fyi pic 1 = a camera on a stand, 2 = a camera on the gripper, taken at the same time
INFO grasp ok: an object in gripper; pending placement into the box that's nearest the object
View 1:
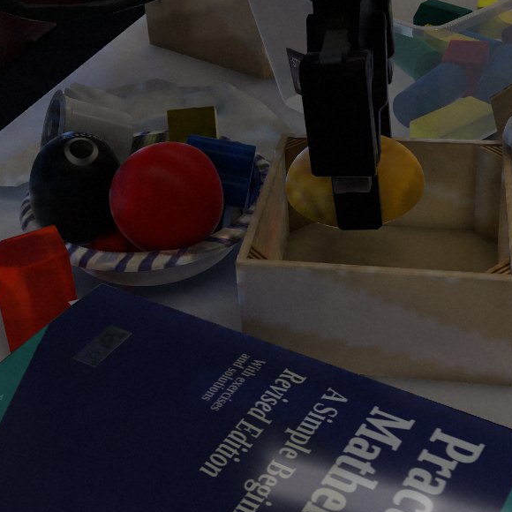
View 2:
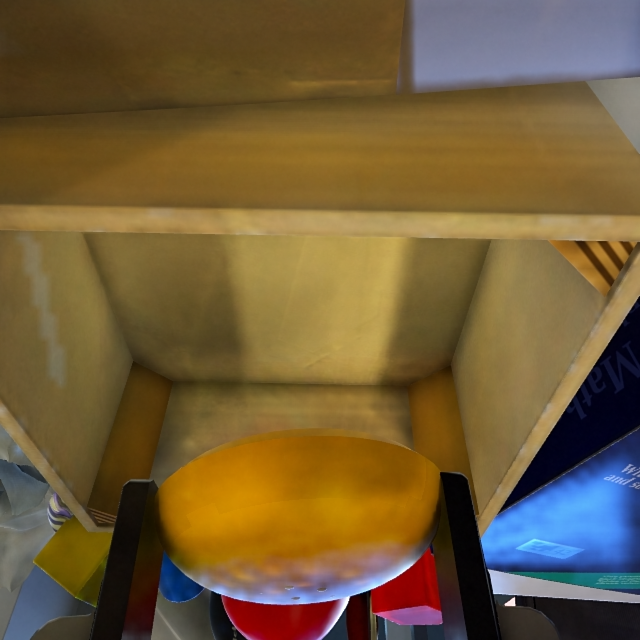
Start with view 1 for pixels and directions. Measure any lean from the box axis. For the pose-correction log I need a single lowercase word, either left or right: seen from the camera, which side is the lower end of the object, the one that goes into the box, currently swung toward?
right

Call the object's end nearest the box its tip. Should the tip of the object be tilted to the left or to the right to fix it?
The tip should be tilted to the left.

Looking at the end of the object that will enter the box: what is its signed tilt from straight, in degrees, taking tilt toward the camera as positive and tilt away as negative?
-5°

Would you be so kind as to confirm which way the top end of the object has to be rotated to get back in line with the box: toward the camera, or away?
Away

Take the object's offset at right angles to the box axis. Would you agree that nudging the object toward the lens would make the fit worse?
Yes

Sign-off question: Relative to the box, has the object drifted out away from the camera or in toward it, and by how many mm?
In toward the camera, 5 mm

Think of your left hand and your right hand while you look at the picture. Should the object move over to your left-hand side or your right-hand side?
It should move over to the right-hand side.

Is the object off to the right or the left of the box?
It's off to the left.
